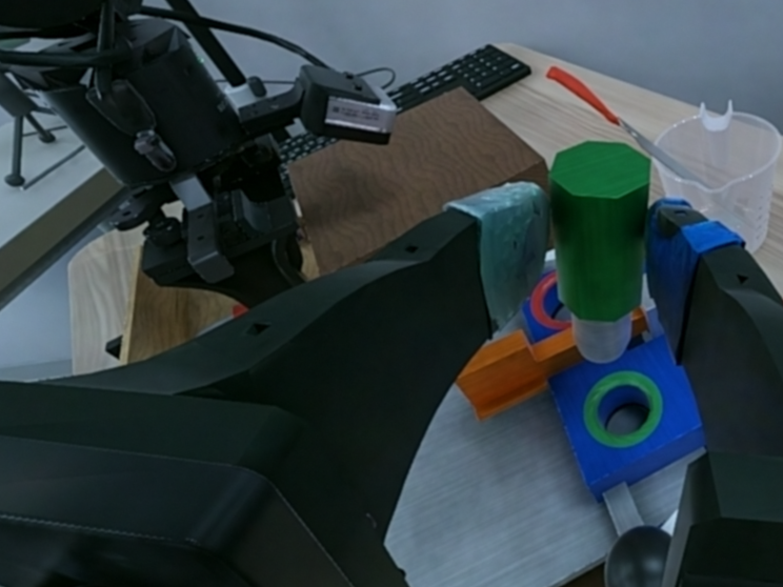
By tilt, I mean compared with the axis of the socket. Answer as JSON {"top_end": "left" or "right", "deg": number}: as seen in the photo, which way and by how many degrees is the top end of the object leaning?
{"top_end": "right", "deg": 12}

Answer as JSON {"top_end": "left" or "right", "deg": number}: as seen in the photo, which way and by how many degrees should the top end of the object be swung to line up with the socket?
{"top_end": "left", "deg": 12}

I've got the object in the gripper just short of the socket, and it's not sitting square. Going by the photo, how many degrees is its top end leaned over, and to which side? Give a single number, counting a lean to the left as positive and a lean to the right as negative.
-12°

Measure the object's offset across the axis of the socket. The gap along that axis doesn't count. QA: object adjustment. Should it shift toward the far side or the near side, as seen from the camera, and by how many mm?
Near side, 4.0 mm

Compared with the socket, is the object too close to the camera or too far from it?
Too far
